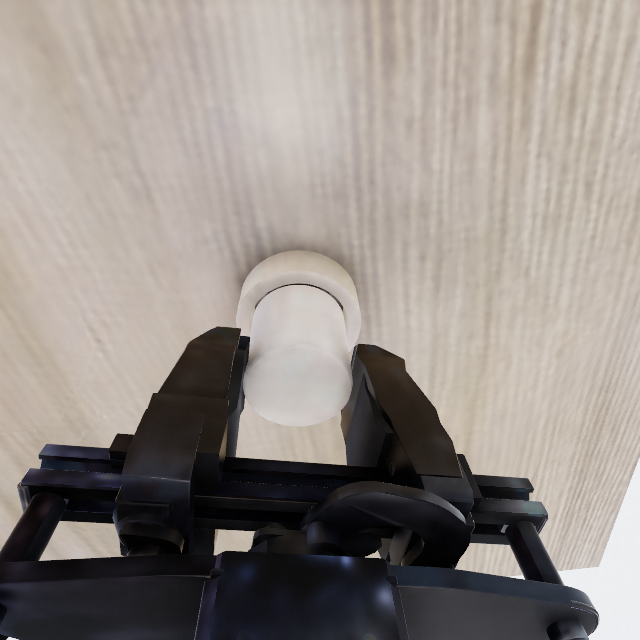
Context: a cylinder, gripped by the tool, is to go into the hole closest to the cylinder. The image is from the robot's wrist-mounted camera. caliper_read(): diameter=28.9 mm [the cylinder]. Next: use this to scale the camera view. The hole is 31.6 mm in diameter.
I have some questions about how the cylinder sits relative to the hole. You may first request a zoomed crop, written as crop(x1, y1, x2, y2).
crop(180, 200, 400, 420)
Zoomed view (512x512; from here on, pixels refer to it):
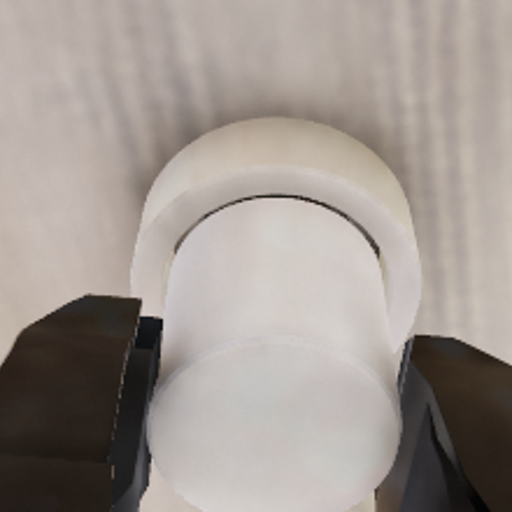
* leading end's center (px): [276, 289]
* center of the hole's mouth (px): [277, 294]
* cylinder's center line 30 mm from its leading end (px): [274, 439]
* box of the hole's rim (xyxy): [162, 196, 389, 382]
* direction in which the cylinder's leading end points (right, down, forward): [-0.03, -0.55, 0.83]
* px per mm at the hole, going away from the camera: 5.8
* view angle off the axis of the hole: 35 degrees
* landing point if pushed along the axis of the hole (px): [276, 274]

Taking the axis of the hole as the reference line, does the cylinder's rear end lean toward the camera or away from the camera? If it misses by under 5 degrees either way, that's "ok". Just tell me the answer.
ok

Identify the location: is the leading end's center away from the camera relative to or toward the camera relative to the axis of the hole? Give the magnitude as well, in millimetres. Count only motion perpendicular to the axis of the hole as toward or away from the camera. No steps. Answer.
toward, 4 mm

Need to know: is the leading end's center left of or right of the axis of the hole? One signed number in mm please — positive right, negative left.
0

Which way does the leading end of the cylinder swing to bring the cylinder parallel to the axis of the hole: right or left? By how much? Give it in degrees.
0 degrees
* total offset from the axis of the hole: 4 mm
